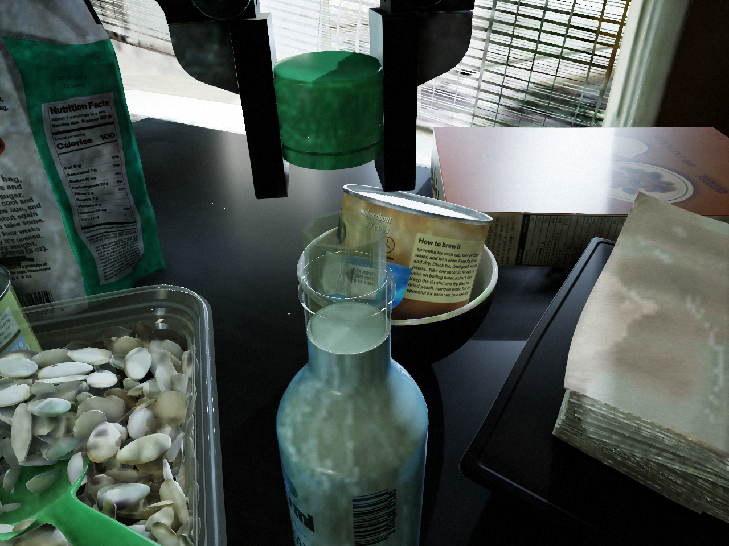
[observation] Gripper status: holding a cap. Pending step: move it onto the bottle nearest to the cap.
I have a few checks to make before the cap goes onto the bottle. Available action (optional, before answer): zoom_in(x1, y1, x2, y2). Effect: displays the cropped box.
zoom_in(170, 0, 510, 340)
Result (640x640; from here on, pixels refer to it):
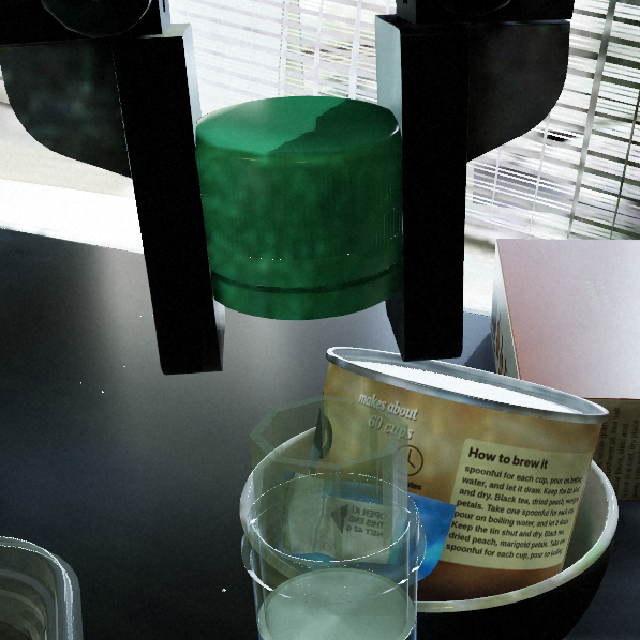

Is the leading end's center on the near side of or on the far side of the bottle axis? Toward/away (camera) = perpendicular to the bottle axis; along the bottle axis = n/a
far side

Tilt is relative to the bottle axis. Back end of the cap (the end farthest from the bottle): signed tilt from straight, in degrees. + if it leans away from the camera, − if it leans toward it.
-5°

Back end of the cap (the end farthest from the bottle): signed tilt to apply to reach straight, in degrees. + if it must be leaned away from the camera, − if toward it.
5°
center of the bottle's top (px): (329, 429)
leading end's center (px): (305, 275)
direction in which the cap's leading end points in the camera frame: [0.02, 0.79, 0.61]
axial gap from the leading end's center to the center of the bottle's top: 19.1 mm
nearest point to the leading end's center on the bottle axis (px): (323, 289)
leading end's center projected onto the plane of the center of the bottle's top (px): (312, 412)
